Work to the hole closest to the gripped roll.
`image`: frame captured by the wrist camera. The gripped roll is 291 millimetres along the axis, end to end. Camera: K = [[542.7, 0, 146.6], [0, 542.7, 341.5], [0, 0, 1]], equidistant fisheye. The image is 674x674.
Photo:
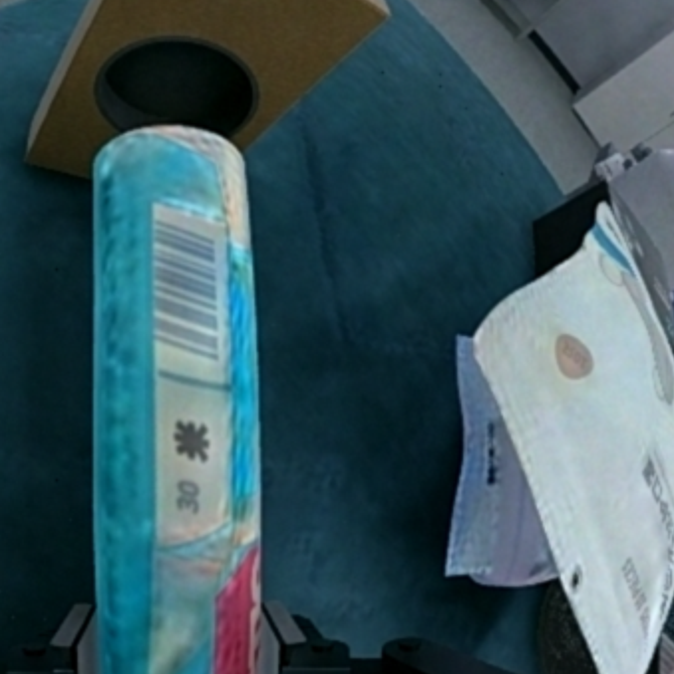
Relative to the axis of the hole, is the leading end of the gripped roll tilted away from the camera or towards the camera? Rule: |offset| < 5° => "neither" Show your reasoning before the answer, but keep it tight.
If it were straight, the gripped roll would be seen about 52° from end-on
It's seen about 60° from end-on
Its rear end leans 60 - 52 = 8° away from the camera, so its leading end points towards the camera
Final answer: towards
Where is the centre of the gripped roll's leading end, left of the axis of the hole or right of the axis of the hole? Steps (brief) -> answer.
Leading end at [169, 162], hole at [176, 98]
Gap along the axis ≈ 28.7 mm
Pushed straight in, it lands at [170, 97]
Its miss has a component of 6.8 px left
Scale that way ≈ 2.98 px/mm
Offset = 6.8 / 2.98 = 2.3 mm
Final answer: left
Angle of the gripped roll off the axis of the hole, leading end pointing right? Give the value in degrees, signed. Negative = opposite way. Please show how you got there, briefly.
Leading end at [169, 162]
50 mm back along its center line: [174, 320]
If it were straight, that would be at [167, 312]
The difference has a component of 6.8 px right
At about 3.68 px/mm, that's 6.8 / 3.68 = 1.8 mm
Its rear end leans asin(1.8 / 50) = 2° that way, so its leading end points left
Final answer: -2
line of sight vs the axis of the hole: 45°
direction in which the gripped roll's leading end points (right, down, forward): [-0.01, -0.98, 0.19]
